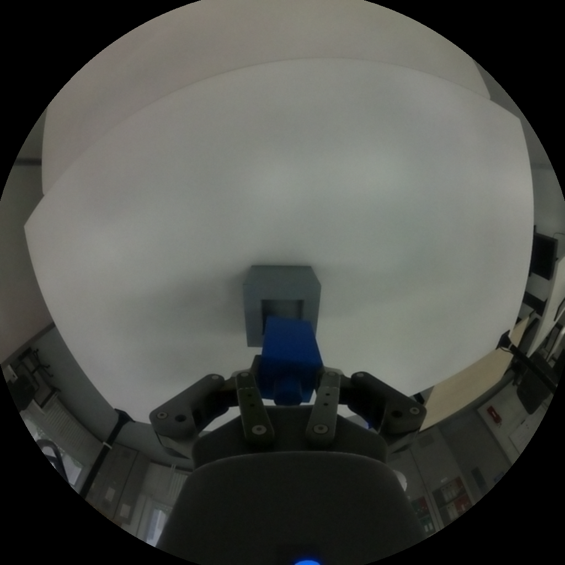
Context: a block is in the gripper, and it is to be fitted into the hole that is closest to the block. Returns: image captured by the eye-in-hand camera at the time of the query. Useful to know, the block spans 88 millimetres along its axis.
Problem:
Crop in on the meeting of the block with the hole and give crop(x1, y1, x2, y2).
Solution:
crop(150, 240, 350, 440)
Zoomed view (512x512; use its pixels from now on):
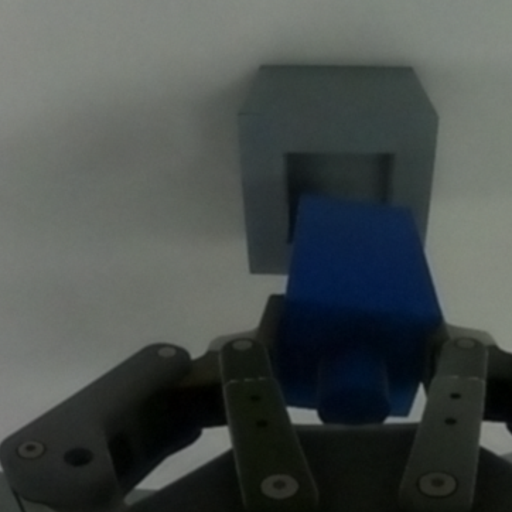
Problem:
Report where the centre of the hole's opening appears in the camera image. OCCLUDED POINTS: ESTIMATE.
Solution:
[338, 201]
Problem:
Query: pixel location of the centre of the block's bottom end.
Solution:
[348, 249]
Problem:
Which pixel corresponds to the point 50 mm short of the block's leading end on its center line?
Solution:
[350, 325]
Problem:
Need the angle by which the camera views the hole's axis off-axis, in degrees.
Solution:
31°
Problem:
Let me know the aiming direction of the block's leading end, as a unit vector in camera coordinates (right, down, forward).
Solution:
[0.00, -0.26, 0.97]
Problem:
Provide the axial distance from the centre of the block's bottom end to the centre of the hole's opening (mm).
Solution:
39 mm
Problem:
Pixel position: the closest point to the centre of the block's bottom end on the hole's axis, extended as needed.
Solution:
[339, 249]
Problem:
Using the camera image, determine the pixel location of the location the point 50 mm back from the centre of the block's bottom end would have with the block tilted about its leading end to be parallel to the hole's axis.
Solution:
[353, 336]
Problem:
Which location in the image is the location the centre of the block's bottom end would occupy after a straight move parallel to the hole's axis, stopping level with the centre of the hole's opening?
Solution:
[345, 200]
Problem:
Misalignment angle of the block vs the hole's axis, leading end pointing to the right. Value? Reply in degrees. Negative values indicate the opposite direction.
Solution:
1
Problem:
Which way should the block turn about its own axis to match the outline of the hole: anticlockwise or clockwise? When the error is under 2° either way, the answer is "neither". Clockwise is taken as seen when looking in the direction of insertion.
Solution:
Anticlockwise
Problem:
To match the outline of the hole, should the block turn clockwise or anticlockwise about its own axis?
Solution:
Anticlockwise
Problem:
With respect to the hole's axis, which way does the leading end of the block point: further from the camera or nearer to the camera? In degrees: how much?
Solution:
Further, 6°
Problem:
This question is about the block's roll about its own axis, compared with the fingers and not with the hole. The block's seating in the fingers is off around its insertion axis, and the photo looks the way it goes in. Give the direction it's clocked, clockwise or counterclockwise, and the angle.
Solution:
clockwise, 9°
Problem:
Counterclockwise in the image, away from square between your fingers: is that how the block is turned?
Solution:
No
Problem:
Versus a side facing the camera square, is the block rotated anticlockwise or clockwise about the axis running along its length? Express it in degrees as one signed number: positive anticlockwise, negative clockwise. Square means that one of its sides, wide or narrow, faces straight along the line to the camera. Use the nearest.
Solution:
-11
